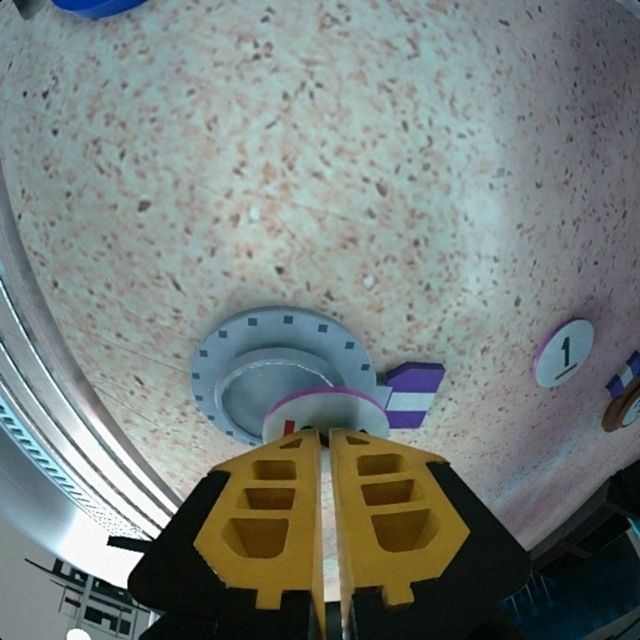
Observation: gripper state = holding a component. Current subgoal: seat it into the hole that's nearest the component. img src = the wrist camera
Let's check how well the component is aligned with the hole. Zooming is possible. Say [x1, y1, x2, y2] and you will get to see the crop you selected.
[120, 230, 480, 590]
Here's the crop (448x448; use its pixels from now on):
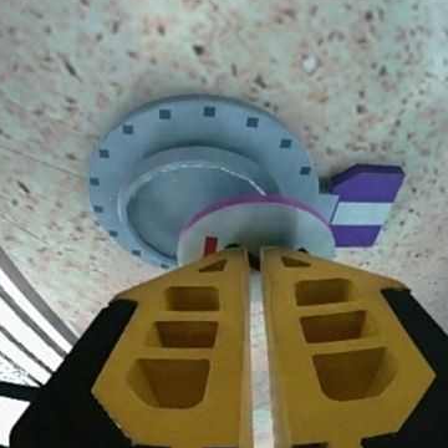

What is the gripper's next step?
Shift the component 15 mm left and 4 mm away from the camera. Then guide it straight in.
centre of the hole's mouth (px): [200, 224]
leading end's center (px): [256, 250]
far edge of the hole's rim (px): [203, 268]
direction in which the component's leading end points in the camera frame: [-0.04, -0.49, 0.87]
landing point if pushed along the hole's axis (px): [253, 215]
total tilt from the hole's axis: 1 degree
